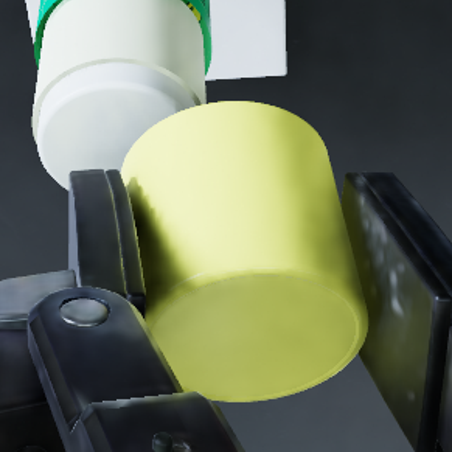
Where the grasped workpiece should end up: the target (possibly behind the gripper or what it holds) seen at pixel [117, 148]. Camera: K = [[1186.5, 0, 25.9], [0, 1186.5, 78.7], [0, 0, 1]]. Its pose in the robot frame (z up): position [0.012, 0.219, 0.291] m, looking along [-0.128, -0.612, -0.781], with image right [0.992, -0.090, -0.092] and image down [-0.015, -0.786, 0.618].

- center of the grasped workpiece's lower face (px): (223, 175)
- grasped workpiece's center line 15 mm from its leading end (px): (237, 255)
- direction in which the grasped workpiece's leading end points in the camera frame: [0.00, -0.67, 0.74]
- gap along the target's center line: 5.6 mm
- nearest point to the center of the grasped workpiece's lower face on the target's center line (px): (116, 173)
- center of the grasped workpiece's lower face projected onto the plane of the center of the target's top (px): (222, 149)
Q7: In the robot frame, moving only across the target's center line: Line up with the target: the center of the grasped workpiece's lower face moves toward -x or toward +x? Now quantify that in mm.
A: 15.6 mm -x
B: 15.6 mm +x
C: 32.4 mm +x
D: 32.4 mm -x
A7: A
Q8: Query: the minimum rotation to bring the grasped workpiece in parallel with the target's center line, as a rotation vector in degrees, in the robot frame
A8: [-5, -5, 0]
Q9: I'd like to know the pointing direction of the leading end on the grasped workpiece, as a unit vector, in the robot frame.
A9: [-0.09, 0.08, -0.99]
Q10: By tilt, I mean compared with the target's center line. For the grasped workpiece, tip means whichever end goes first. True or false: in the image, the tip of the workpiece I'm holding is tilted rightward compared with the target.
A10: False
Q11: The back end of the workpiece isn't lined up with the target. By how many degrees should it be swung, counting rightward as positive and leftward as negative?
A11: -5.0°
